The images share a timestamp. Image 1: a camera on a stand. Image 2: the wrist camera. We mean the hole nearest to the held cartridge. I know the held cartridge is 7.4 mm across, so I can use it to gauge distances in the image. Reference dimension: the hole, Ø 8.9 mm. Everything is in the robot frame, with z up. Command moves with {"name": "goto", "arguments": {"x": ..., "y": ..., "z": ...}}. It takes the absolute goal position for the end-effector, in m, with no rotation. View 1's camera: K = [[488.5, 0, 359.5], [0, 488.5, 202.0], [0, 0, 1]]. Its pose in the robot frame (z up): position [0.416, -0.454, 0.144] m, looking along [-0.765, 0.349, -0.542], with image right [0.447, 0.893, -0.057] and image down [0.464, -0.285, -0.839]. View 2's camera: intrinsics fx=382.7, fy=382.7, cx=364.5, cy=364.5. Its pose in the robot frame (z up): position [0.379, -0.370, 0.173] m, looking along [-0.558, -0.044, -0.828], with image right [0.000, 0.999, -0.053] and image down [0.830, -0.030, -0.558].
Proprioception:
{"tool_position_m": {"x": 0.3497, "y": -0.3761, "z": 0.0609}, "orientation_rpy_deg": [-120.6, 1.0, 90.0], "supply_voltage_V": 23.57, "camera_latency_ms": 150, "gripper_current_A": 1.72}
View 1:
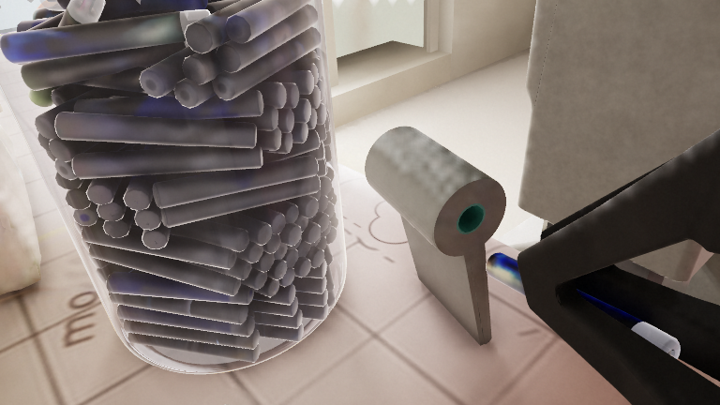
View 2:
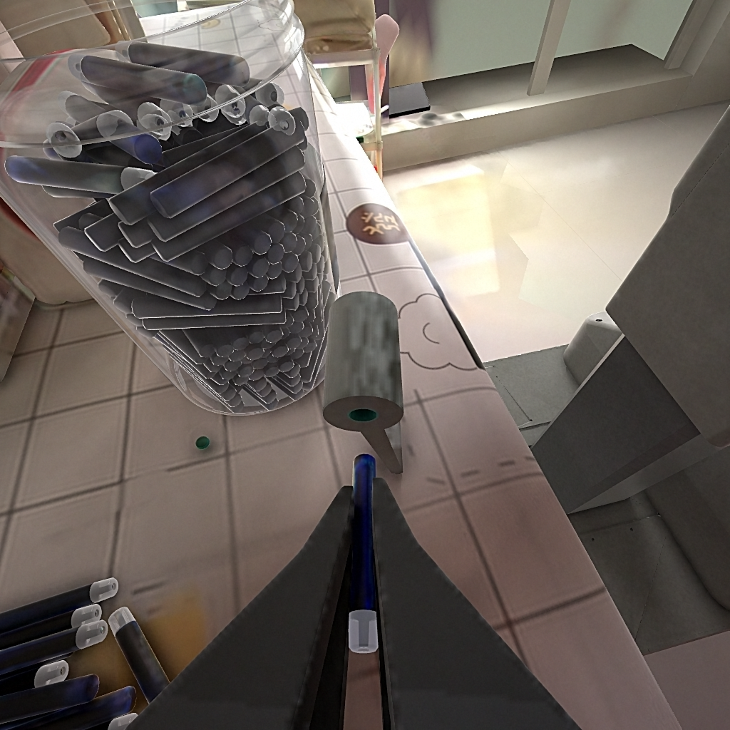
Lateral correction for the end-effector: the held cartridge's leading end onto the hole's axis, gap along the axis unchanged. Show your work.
Now at {"x": 0.3497, "y": -0.3761, "z": 0.0609}
Move by {"x": 0.0000, "y": 0.0000, "z": 0.0086}
x: 0.3497 + 0.0000 = 0.3497
y: -0.3761 + 0.0000 = -0.3761
z: 0.0609 + 0.0086 = 0.0695
Answer: {"name": "goto", "arguments": {"x": 0.3497, "y": -0.3761, "z": 0.0695}}
